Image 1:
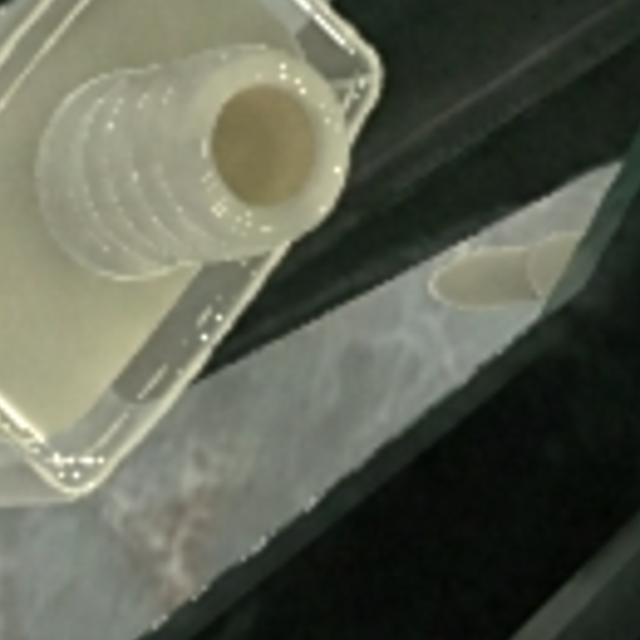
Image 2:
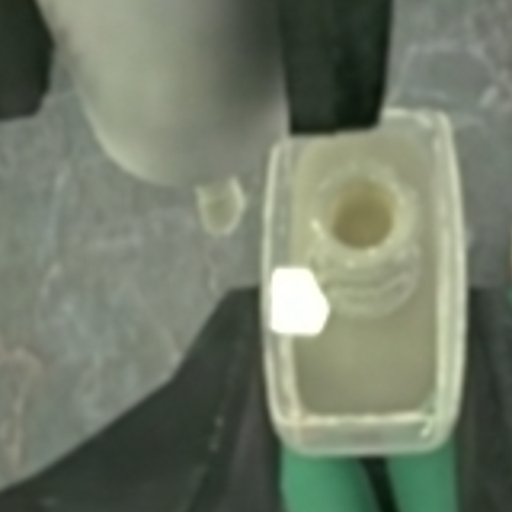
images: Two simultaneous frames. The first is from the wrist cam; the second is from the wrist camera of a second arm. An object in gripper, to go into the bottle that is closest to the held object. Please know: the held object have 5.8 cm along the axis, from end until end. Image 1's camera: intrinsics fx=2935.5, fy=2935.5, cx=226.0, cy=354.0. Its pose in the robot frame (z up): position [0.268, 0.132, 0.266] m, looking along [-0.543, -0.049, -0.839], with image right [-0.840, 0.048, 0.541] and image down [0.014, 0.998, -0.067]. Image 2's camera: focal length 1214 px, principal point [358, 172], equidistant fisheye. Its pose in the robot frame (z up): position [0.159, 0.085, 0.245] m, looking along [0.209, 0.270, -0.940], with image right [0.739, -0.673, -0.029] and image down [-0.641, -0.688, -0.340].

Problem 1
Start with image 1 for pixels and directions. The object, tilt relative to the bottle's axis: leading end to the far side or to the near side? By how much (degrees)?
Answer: Far side, 3.9°

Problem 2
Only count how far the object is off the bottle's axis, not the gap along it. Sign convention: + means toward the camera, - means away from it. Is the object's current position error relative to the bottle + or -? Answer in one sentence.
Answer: The error is -.

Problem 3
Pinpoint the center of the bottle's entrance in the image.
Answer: [268, 145]

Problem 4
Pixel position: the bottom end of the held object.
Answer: [447, 284]

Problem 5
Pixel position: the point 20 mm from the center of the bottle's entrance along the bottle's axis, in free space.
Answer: [499, 92]

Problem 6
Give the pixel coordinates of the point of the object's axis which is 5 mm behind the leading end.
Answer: [498, 277]

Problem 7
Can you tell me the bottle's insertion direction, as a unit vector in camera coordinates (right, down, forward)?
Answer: [-0.54, 0.07, 0.84]

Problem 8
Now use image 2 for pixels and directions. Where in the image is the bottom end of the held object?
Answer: [225, 223]

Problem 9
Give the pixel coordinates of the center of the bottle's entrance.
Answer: [361, 213]

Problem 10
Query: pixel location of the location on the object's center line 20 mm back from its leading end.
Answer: [202, 132]

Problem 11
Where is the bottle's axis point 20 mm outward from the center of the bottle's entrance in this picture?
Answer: [355, 135]

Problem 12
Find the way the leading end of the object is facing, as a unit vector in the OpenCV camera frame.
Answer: [-0.01, 0.39, 0.92]

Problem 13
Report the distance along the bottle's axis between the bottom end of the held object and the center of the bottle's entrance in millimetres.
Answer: 1.5 mm

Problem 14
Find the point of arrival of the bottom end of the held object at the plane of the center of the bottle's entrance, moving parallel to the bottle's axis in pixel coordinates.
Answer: [227, 227]

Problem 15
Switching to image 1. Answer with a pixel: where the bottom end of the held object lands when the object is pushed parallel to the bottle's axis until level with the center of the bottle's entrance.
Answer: [430, 286]

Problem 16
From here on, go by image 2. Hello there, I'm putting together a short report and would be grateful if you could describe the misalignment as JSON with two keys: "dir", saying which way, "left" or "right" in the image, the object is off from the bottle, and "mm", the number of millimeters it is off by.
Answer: {"dir": "left", "mm": 12.7}

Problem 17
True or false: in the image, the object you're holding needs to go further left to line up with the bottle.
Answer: False
